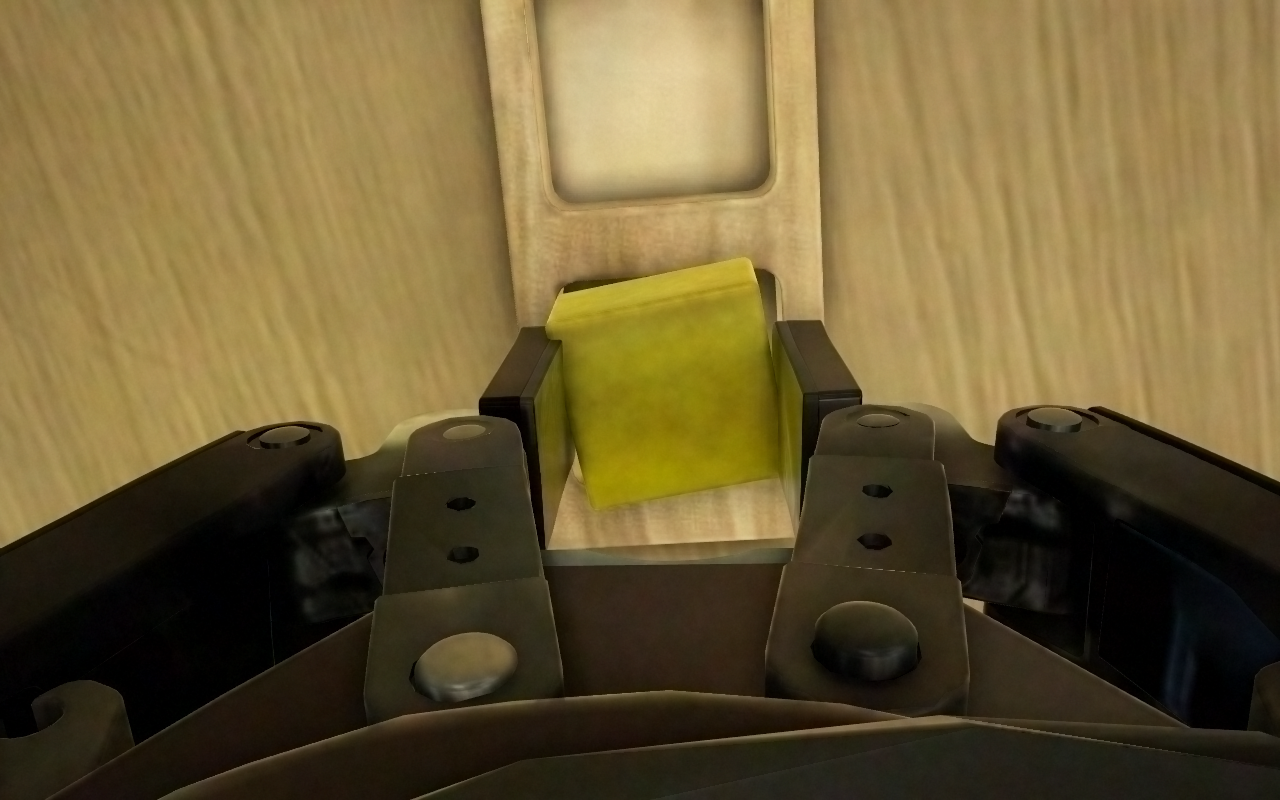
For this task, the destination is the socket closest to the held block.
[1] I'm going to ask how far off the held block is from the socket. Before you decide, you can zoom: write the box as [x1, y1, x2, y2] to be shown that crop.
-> [380, 160, 870, 650]
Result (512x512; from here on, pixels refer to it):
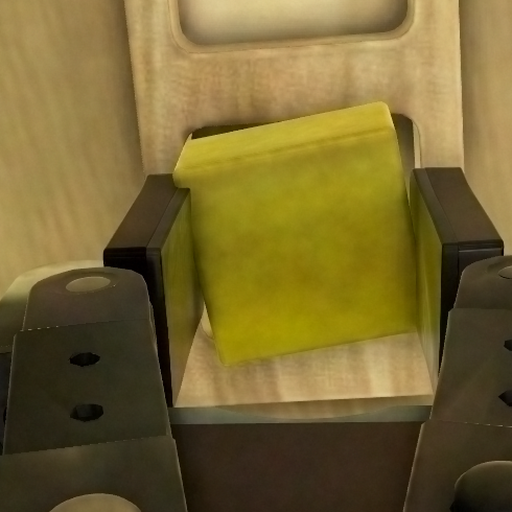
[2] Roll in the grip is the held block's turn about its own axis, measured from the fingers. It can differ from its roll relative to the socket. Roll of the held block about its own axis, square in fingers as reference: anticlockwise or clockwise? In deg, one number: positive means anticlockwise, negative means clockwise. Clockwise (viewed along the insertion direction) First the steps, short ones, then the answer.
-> Across its leading end, its midline runs from (206, 233) to (403, 194)
Square in the fingers, that would run from (203, 216) to (405, 211)
So it's rolled about 10° anticlockwise
=> 10
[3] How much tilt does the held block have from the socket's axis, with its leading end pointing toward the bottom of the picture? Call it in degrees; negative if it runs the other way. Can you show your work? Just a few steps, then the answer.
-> Leading end at (304, 214)
10 mm back along its center line: (304, 235)
If it were straight, that would be at (303, 231)
The difference has a component of 4.1 px toward the bottom of the picture
At about 6.58 px/mm, that's 4.1 / 6.58 = 0.6 mm
Its rear end leans asin(0.6 / 10) = 3° that way, so its leading end points toward the top of the picture
=> -3
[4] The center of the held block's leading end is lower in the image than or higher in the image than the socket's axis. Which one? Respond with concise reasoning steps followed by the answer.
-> Leading end at (304, 214), socket at (308, 231)
Gap along the axis ≈ 15.6 mm
Pushed straight in, it lands at (304, 190)
Its miss has a component of 41.0 px toward the top of the picture
Scale that way ≈ 5.72 px/mm
Offset = 41.0 / 5.72 = 7.2 mm
=> higher
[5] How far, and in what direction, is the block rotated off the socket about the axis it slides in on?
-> 8 degrees counterclockwise
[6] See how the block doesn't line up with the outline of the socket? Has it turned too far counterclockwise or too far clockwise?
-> counterclockwise
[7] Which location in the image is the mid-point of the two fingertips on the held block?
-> (305, 229)
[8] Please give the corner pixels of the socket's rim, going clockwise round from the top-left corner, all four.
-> (181, 127), (422, 111), (429, 331), (202, 343)
